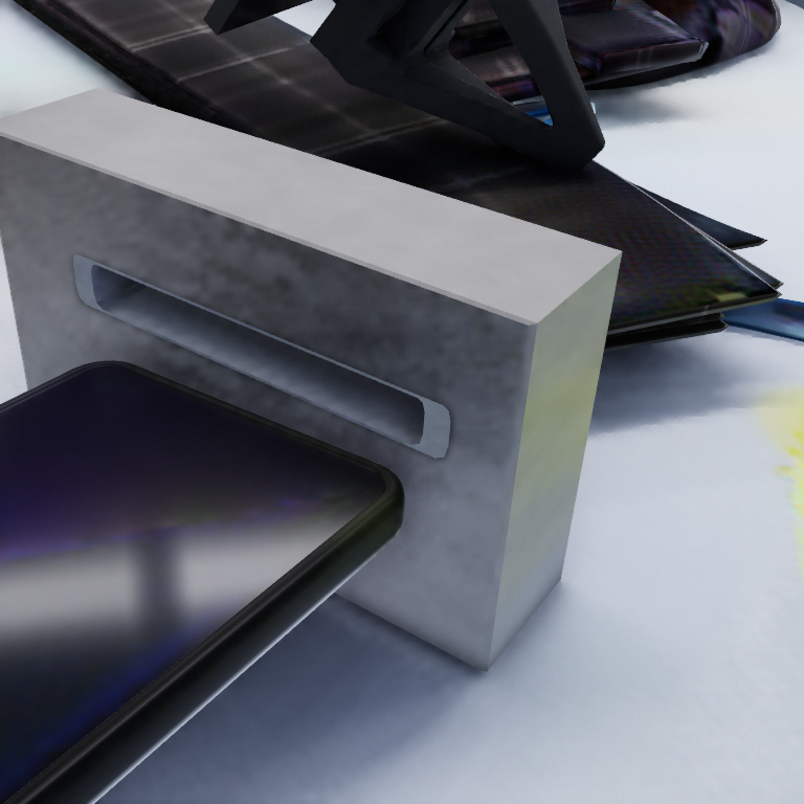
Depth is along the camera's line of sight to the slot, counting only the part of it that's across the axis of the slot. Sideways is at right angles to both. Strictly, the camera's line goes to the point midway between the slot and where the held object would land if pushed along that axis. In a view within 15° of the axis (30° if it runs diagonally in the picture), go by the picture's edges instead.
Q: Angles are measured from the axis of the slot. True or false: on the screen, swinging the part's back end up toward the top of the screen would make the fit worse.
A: True

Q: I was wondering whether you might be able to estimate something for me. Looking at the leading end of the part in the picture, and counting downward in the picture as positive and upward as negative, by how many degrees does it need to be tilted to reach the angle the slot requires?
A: -2°

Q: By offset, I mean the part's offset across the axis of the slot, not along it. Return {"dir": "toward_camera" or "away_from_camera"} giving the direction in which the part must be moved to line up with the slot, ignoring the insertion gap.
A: {"dir": "toward_camera"}

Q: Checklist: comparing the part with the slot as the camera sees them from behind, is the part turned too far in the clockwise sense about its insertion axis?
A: No

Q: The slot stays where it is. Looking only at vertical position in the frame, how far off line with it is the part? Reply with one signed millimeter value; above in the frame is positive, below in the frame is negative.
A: -12.9 mm
